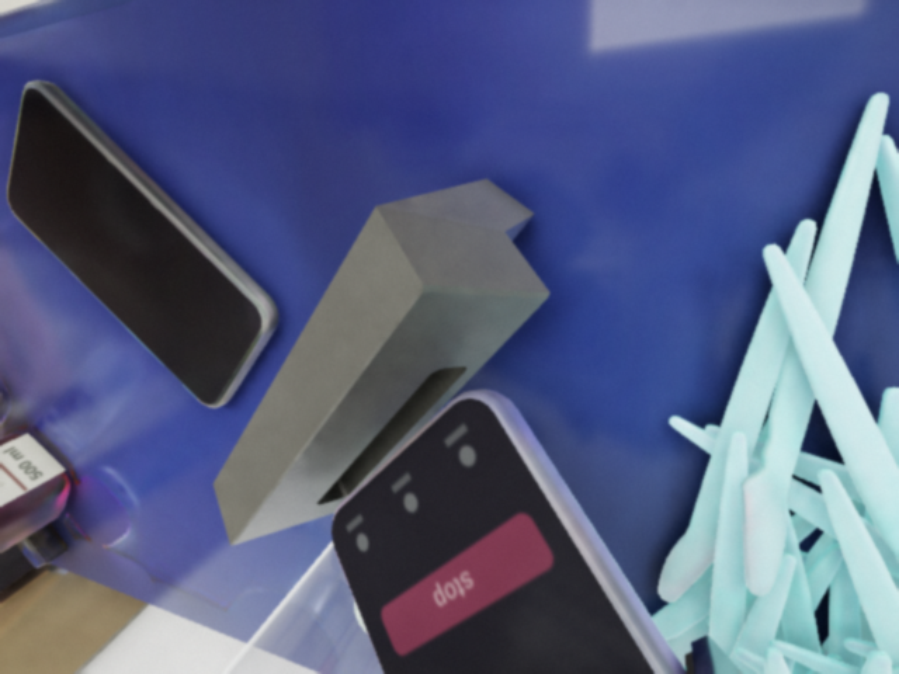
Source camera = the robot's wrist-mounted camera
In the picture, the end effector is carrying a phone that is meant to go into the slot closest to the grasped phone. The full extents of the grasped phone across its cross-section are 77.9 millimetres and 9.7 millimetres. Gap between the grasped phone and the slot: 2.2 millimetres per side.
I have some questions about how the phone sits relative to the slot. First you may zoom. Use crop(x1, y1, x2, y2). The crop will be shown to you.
crop(130, 164, 640, 674)
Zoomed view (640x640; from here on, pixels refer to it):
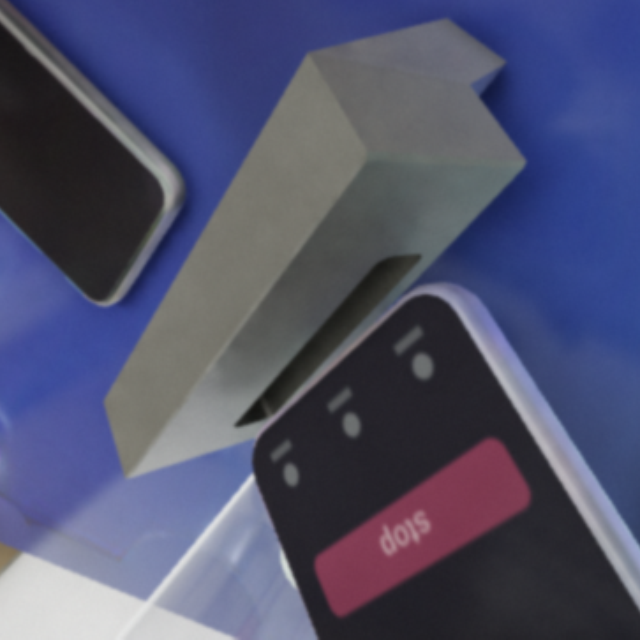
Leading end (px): [338, 362]
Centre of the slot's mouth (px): [317, 351]
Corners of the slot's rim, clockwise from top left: [381, 257], [426, 253], [272, 417], [229, 429]
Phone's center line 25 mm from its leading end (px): [388, 463]
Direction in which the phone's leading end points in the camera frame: [-0.48, -0.77, 0.43]
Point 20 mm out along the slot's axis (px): [350, 423]
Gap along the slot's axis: 9 mm
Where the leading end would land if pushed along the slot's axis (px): [322, 331]
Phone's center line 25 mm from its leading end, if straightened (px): [386, 464]

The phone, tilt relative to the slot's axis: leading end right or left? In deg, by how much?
Left, 1 deg

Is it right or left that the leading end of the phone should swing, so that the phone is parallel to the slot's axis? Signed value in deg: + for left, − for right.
-1

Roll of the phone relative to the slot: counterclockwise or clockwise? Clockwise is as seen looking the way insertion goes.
Clockwise

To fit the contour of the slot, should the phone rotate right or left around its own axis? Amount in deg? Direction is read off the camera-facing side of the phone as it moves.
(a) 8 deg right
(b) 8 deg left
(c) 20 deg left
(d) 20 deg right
b

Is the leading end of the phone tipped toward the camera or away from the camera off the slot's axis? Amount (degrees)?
0 deg

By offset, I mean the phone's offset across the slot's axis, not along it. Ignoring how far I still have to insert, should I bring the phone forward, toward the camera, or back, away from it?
I should bring it back.

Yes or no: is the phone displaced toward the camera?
Yes
